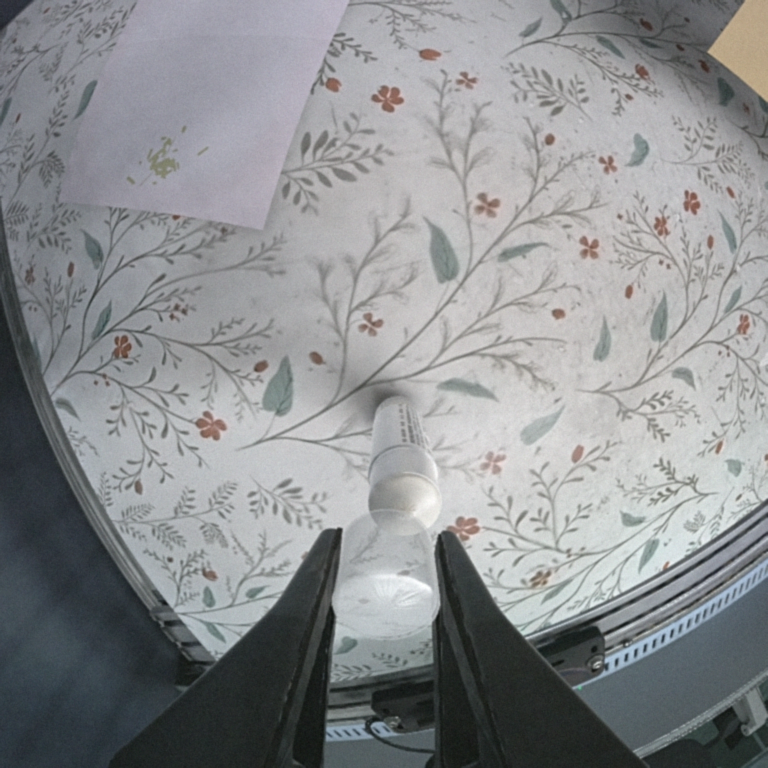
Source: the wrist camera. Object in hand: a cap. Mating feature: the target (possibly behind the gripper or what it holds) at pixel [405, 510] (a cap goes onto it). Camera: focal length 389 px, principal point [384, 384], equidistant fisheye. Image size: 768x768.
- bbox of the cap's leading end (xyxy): [341, 508, 432, 580]
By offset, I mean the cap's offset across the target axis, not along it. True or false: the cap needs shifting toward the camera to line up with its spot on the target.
True
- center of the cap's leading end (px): [386, 547]
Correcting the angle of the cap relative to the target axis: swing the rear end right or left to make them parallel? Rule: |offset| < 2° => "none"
none
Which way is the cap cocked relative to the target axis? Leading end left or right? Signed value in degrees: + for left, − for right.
0
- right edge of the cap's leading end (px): [432, 545]
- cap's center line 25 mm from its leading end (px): [386, 607]
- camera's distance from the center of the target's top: 12.2 cm
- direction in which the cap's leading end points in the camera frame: [0.01, -0.21, 0.98]
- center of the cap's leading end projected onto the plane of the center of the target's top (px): [386, 523]
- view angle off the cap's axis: 36°
